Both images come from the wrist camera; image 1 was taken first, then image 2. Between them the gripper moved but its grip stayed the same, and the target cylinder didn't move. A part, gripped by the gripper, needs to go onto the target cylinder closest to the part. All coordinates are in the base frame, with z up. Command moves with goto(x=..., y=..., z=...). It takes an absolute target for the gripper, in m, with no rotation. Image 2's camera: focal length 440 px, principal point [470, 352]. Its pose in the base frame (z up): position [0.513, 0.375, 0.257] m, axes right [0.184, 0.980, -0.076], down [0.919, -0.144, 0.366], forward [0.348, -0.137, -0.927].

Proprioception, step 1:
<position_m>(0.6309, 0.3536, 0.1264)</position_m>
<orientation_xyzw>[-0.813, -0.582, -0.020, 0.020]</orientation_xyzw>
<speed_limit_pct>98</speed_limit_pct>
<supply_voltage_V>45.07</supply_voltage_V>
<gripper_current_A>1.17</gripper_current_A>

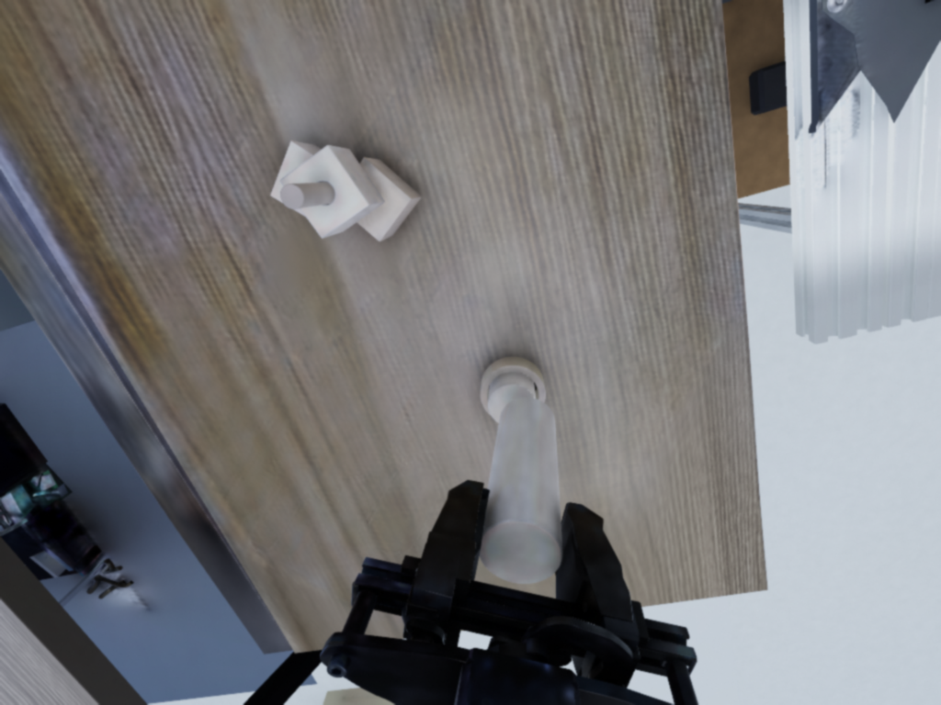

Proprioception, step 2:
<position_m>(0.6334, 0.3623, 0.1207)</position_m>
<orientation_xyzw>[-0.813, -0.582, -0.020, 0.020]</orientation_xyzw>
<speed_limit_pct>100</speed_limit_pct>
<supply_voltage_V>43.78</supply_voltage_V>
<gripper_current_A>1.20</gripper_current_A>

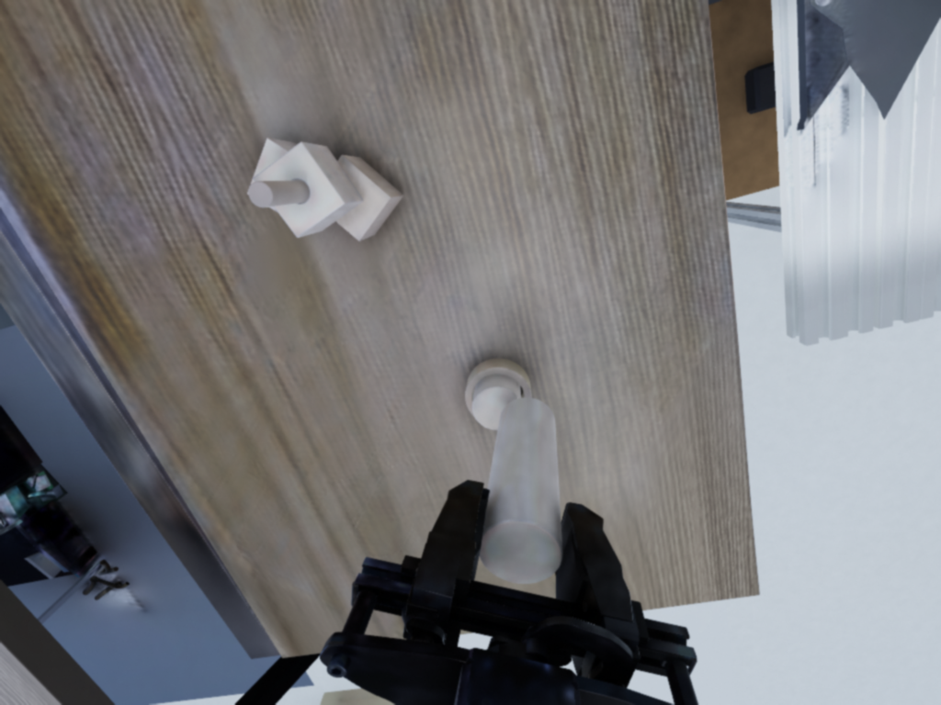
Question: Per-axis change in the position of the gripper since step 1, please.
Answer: (0.0025, 0.0087, -0.0057)
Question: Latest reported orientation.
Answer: [-0.813, -0.582, -0.020, 0.020]
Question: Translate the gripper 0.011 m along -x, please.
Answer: goto(x=0.6224, y=0.3623, z=0.1207)
